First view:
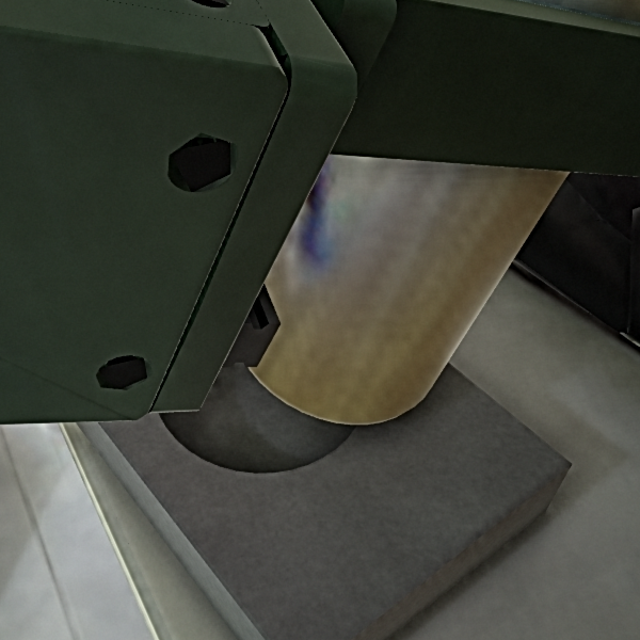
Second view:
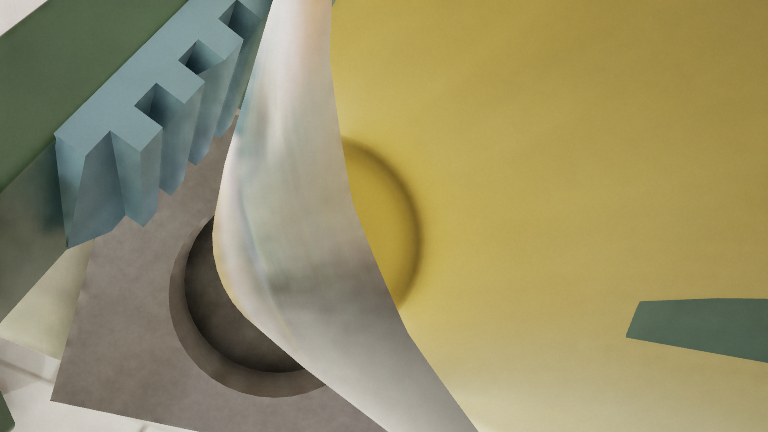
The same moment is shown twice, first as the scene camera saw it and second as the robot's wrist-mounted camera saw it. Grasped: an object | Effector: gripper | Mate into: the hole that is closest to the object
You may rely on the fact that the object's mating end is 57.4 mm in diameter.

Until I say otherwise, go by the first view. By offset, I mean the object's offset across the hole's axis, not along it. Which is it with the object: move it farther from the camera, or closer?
Move it closer to the camera, 8.0 mm.

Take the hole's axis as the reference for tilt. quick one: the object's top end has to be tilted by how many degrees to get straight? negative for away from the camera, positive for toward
+2°

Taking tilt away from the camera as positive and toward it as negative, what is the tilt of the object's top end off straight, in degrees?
+2°

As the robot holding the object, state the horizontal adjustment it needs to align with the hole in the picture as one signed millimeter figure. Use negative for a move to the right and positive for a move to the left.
+19.2 mm

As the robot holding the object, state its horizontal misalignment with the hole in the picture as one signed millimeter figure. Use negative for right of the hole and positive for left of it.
-19.2 mm

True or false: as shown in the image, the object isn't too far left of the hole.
True

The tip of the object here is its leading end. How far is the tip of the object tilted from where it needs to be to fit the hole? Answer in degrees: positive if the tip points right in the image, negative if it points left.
-14°
